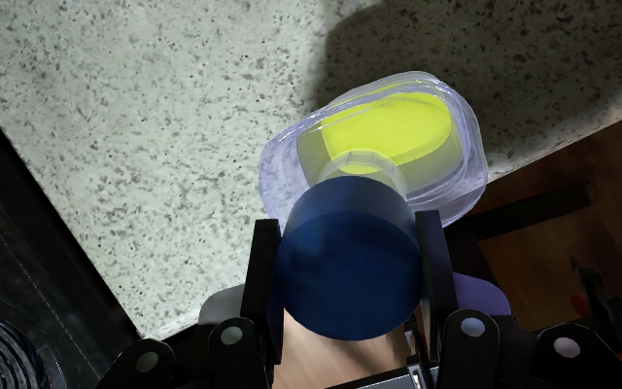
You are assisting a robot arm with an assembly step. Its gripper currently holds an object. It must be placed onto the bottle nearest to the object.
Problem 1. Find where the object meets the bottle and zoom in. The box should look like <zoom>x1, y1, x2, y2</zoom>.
<zoom>230, 110, 430, 310</zoom>
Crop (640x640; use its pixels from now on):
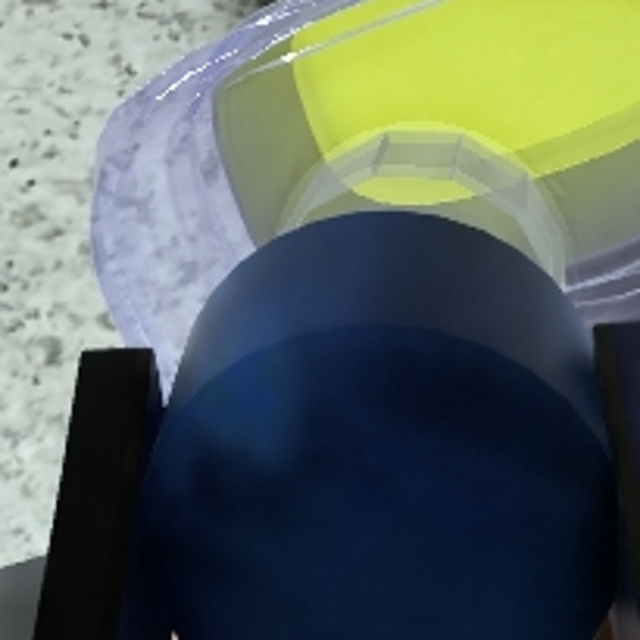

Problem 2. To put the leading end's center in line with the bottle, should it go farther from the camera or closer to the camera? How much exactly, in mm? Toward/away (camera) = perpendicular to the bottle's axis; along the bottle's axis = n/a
0 mm

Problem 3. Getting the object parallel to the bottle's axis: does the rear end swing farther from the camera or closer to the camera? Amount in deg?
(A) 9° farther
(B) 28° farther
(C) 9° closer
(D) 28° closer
C

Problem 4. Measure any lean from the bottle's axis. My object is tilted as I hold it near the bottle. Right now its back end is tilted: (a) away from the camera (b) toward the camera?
a

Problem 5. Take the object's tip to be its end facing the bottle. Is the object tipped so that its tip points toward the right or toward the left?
Its tip points toward the left.

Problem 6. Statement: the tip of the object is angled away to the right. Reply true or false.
false

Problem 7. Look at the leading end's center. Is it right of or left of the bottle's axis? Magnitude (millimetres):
0 mm
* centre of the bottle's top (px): (408, 314)
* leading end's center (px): (388, 399)
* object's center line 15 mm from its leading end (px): (384, 479)
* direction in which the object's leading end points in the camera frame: [0.09, -0.42, 0.90]
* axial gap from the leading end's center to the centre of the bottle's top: 30 mm
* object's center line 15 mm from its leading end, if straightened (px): (375, 452)
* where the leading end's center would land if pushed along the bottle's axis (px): (408, 317)
